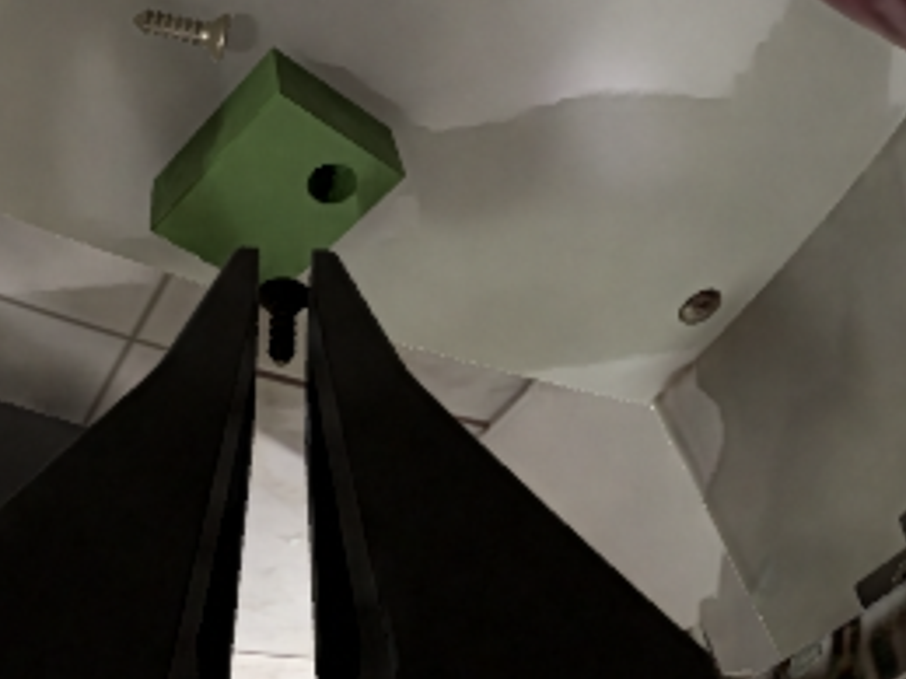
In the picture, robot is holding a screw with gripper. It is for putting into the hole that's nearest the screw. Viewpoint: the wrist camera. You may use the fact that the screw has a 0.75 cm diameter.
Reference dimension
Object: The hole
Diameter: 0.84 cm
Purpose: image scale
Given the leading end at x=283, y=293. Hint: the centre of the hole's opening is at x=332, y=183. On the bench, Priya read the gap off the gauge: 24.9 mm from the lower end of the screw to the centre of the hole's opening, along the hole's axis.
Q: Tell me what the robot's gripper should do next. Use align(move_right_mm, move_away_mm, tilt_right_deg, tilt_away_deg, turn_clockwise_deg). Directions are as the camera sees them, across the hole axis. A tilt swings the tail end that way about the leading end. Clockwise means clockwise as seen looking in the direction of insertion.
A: align(9.8, 1.9, 7, -5, 0)
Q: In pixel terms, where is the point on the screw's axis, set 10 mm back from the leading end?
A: x=281, y=352
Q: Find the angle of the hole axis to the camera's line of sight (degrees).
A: 38 degrees
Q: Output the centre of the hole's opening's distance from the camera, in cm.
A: 13.6 cm
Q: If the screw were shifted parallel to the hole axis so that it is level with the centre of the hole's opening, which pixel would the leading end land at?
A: x=271, y=184
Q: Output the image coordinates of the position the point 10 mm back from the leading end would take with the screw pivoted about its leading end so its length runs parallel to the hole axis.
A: x=290, y=346
